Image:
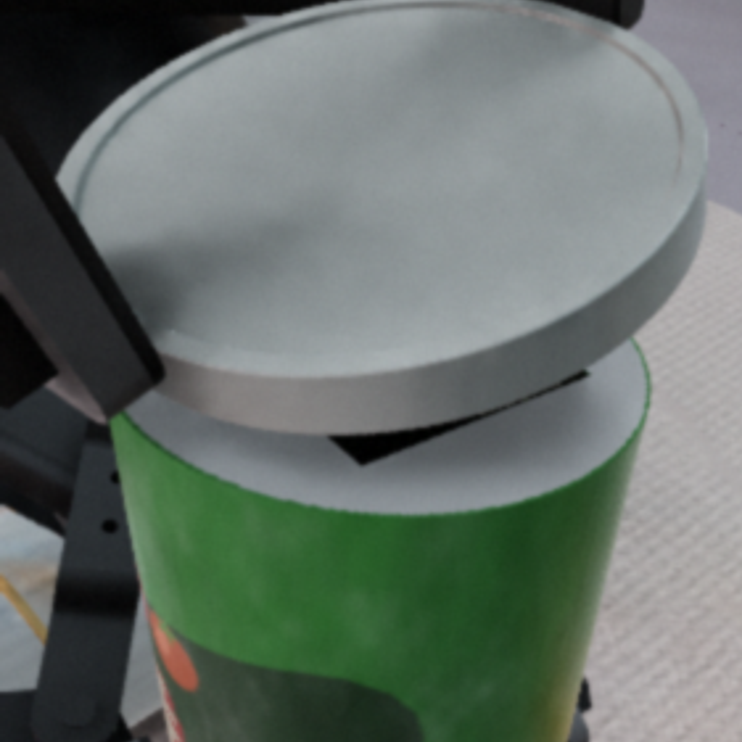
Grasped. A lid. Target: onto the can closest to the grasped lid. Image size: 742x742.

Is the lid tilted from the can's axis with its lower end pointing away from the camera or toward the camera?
Away

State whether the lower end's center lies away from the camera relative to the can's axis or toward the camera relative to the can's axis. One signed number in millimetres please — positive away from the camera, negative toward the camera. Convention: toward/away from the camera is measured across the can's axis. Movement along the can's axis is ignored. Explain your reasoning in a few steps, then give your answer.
Lower end at (404, 207), can at (397, 343)
Gap along the axis ≈ 18.9 mm
Pushed straight on, it lands at (400, 349)
Its miss has a component of 5.6 px toward the camera
Scale that way ≈ 4.22 px/mm
Offset = 5.6 / 4.22 = 1.3 mm
Answer: -1.3

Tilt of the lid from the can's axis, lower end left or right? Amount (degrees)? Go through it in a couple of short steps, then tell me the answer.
Lower end at (404, 207)
10 mm back along its center line: (381, 127)
If it were straight, that would be at (407, 119)
The difference has a component of 25.4 px left
At about 9.83 px/mm, that's 25.4 / 9.83 = 2.6 mm
Its rear end leans asin(2.6 / 10) = 15° that way, so its lower end points right
Answer: Right, 15°

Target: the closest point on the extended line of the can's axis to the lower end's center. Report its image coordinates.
(401, 202)
